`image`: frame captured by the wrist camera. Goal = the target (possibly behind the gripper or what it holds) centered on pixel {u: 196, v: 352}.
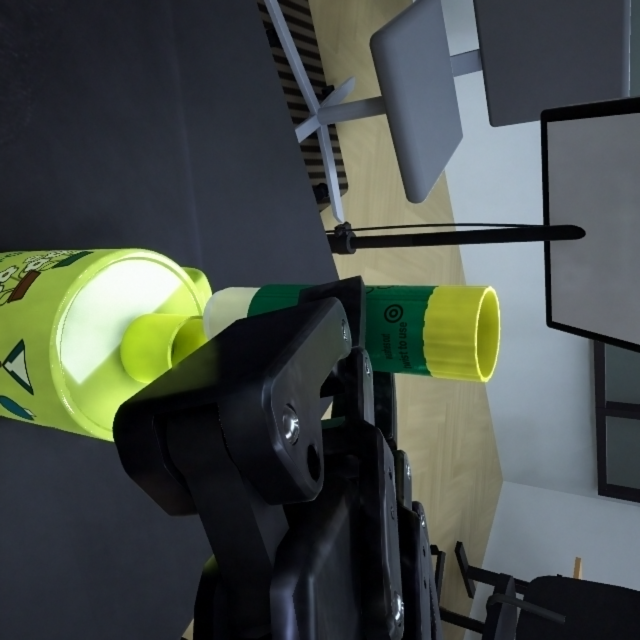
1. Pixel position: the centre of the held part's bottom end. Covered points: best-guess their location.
(222, 319)

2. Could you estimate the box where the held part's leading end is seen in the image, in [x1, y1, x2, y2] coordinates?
[201, 289, 241, 349]

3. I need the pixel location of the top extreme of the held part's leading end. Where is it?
(225, 290)

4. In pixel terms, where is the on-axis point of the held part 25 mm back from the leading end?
(270, 322)

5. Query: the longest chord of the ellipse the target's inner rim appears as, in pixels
68 px

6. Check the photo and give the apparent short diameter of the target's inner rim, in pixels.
48 px

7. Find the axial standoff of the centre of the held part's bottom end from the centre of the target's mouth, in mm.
5.5 mm

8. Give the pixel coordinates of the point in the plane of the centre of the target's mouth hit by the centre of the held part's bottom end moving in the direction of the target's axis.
(212, 319)

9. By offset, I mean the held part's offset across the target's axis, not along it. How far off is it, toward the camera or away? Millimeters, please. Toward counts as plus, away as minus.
-8.0 mm

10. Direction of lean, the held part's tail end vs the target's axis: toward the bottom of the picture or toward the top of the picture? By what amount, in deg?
0°

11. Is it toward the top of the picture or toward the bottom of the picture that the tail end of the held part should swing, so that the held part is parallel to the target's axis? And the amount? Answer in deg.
0°

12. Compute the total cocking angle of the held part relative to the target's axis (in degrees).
0°
